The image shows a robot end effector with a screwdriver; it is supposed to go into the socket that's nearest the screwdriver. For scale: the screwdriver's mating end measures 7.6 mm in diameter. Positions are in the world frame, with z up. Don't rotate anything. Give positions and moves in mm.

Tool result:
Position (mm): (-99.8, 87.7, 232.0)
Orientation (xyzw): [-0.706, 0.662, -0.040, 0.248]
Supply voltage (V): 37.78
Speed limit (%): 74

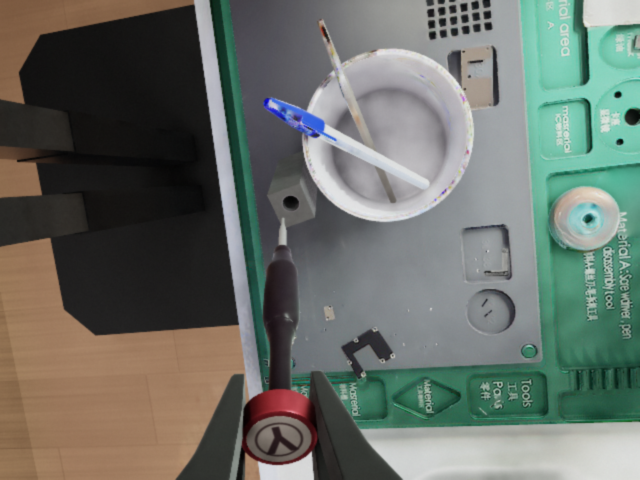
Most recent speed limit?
74%

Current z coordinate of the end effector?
232.0 mm
